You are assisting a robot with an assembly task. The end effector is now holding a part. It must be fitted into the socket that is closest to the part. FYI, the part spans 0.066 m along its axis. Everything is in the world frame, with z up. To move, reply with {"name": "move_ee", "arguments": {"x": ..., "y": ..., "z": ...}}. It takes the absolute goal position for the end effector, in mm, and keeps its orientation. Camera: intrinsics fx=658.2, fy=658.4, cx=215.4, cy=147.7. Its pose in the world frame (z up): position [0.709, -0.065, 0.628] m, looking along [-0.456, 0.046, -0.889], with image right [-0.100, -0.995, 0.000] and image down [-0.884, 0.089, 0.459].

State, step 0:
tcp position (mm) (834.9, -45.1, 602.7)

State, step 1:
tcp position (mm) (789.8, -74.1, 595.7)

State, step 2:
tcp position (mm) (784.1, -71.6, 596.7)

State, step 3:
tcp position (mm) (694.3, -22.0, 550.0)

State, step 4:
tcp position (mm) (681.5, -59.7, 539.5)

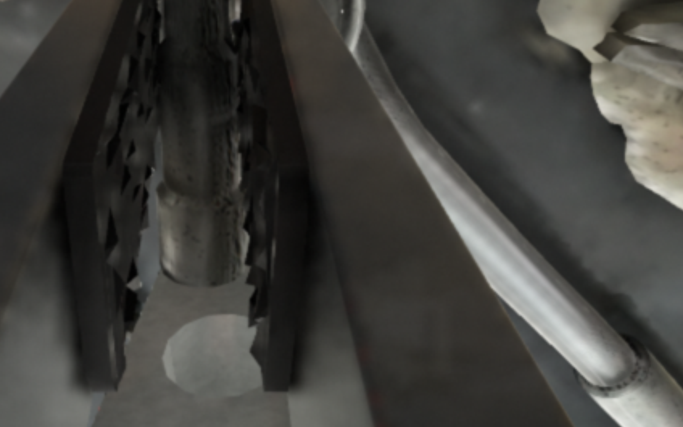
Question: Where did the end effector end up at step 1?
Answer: (789.8, -74.1, 595.7)
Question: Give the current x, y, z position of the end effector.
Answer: (681.5, -59.7, 539.5)
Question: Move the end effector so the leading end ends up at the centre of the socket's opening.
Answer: {"name": "move_ee", "arguments": {"x": 667.3, "y": -61.3, "z": 544.5}}
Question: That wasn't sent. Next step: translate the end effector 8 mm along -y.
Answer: {"name": "move_ee", "arguments": {"x": 681.5, "y": -67.7, "z": 539.5}}
